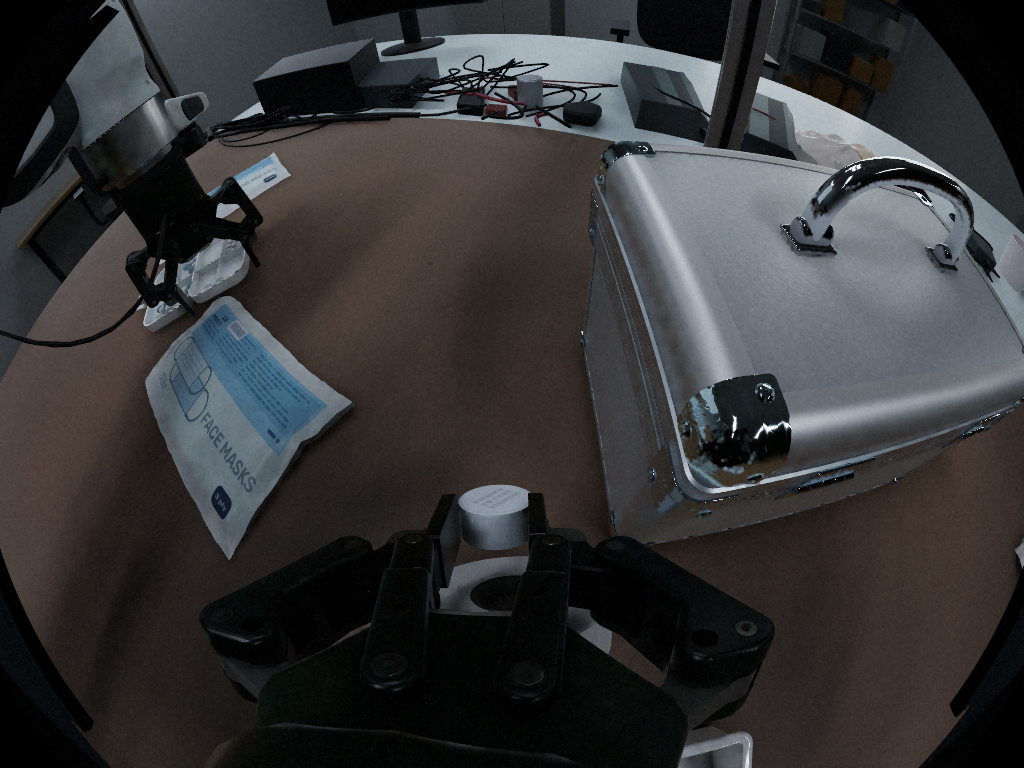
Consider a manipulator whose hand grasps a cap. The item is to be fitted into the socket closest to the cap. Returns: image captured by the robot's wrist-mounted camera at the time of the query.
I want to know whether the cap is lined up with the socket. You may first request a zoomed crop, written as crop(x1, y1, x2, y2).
crop(370, 450, 550, 630)
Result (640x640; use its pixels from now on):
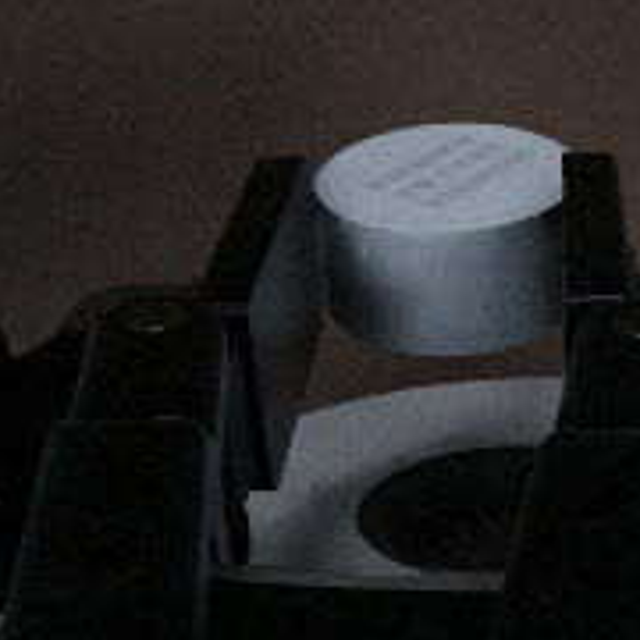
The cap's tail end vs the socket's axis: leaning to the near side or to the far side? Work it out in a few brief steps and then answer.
If it were straight, the cap would be seen about 71° from end-on
It's seen about 62° from end-on
Its tail end leans 71 - 62 = 9° to the near side, so its leading end points to the far side
=> Near side
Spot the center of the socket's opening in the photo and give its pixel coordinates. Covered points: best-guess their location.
(505, 507)
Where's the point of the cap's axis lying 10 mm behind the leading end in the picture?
(450, 215)
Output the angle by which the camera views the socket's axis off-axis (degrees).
62
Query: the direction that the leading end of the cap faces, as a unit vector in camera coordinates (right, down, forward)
[0.05, 0.99, 0.13]
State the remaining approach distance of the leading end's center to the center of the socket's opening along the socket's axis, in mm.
29.5 mm
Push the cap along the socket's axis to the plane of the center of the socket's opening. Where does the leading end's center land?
(470, 511)
